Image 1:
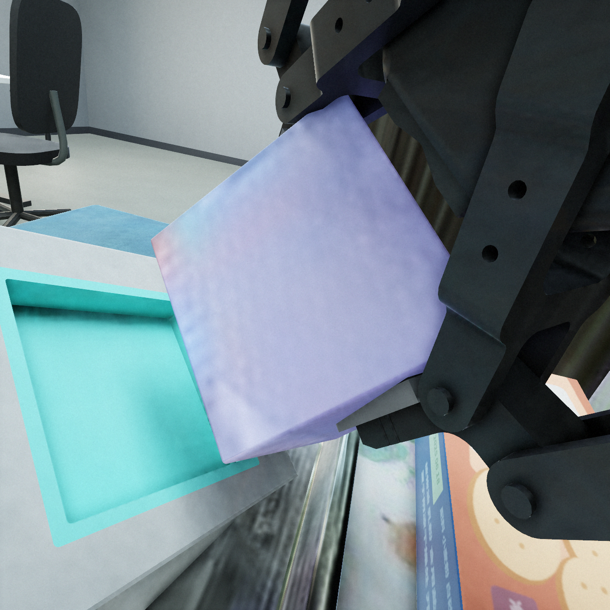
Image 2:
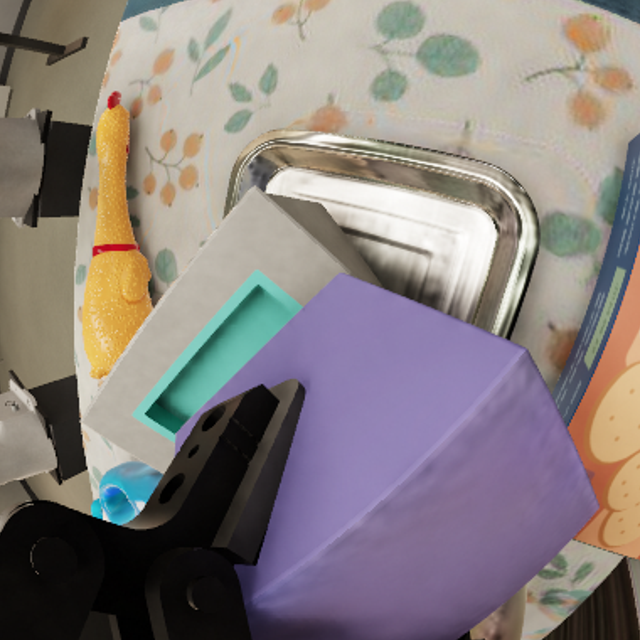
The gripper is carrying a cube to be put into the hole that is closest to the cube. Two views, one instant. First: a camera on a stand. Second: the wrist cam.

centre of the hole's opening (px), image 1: (146, 381)
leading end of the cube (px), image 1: (254, 352)
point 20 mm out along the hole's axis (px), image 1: (184, 352)
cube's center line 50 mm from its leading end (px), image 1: (379, 276)
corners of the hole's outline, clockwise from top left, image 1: (4, 278), (184, 297), (249, 456), (71, 539)
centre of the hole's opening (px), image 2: (267, 403)
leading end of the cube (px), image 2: (332, 419)
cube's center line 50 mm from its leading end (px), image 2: (405, 525)
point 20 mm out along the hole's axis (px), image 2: (273, 431)
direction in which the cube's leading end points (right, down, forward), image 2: [-0.30, -0.25, 0.92]
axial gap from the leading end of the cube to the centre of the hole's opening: 3.1 cm
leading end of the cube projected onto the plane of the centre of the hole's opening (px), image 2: (311, 377)
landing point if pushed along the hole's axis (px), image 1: (194, 392)
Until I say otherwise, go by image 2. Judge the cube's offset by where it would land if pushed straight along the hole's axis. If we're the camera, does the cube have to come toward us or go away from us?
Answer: away from us
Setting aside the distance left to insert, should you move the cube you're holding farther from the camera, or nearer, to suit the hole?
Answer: Farther
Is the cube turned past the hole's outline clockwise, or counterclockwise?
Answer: clockwise
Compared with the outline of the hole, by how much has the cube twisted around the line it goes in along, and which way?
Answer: Clockwise, 4°.
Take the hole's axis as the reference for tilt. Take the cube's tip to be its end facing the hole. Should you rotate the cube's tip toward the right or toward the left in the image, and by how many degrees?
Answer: Toward the right, 4°
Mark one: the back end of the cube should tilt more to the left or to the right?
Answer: left
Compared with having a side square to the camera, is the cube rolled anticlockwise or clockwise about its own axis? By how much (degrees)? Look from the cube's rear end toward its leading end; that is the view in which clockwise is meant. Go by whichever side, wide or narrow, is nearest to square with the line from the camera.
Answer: anticlockwise, 15°
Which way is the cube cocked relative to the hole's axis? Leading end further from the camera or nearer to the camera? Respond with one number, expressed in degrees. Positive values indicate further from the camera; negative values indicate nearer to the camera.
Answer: 1
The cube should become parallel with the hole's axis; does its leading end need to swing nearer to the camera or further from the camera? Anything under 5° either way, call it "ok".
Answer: ok
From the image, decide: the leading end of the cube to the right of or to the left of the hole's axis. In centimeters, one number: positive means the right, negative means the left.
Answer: 2.0
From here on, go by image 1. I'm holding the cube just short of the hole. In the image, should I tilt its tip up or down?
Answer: Down
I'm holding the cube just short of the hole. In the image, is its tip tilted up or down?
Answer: Up
